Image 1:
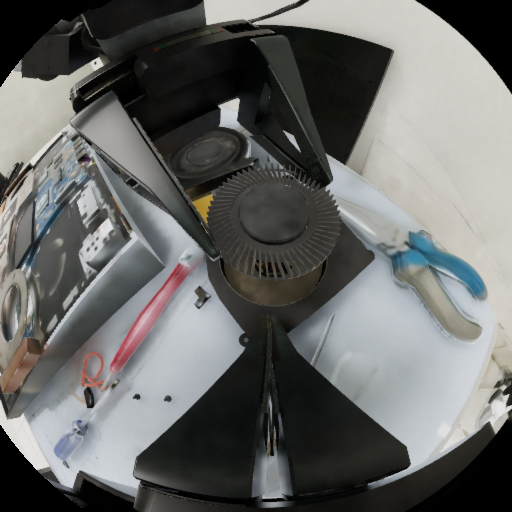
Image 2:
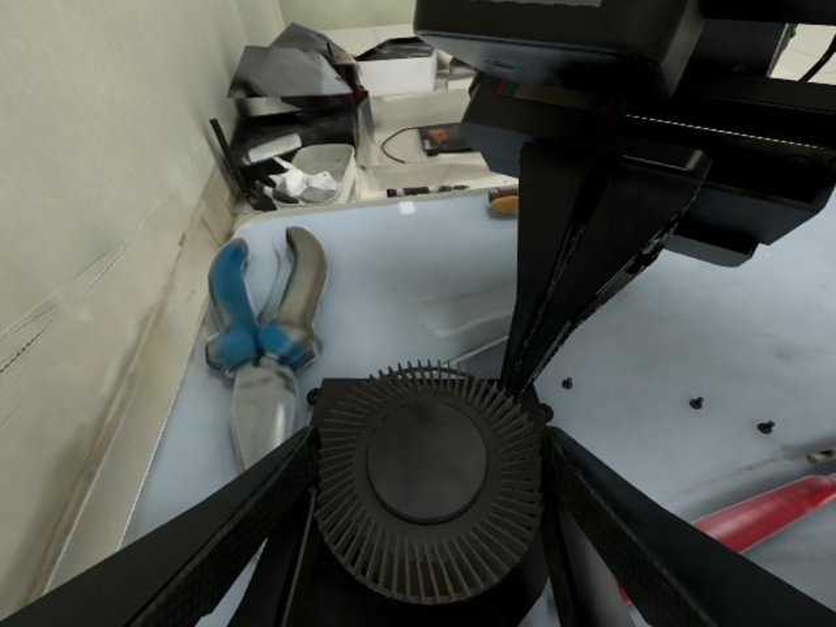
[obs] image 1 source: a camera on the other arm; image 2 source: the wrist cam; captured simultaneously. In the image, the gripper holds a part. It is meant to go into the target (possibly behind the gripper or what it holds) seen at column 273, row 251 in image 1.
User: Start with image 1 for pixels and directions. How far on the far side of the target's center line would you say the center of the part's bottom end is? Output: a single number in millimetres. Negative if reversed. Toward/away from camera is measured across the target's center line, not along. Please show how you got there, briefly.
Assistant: Image 1: lower end at [274, 216], target at [273, 251]
Image 2: lower end at [427, 462], target at [437, 485]
Let g be the gap along the axis, d the offset away from image 1's camera, and s the offset to the right in image 1
s ≈ -0.1 mm
In image 1 it looks 15.8 mm out along the axis: 0.43 g + 0.9 d = 15.8
In image 2 it looks 5.6 mm out along the axis: 0.3 g - 0.71 d + 0.64 s = 5.6
Solving: g = 28.4 mm, d = 4.0 mm
So: 4.0
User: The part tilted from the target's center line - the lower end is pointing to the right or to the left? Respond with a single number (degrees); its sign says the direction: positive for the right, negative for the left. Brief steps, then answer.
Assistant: Lower end at [274, 216]
10 mm back along its center line: [274, 202]
If it were straight, that would be at [274, 201]
The difference has a component of 0.2 px to the right
At about 2.46 px/mm, that's 0.2 / 2.46 = 0.1 mm
Its top leans asin(0.1 / 10) = 1° that way, so its lower end points to the left
So: -1
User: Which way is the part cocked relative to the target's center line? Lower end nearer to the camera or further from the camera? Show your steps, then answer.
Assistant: If it were straight, the part would be seen about 35° from end-on
It's seen about 33° from end-on
Its top leans 35 - 33 = 2° nearer to the camera, so its lower end points further from the camera
So: Further
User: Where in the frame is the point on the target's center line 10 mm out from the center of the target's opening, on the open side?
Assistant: [273, 242]
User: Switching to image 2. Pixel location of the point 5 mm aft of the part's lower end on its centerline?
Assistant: [426, 454]
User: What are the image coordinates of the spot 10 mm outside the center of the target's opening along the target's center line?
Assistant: [437, 474]
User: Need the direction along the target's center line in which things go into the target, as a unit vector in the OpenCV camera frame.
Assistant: [0.06, 0.66, 0.75]
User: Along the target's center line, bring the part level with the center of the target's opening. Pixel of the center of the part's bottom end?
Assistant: [430, 495]
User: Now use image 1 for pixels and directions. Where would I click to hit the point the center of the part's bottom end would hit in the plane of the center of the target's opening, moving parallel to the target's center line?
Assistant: [273, 245]
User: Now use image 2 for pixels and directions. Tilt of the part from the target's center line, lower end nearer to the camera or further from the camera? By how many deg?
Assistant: 2 degrees nearer
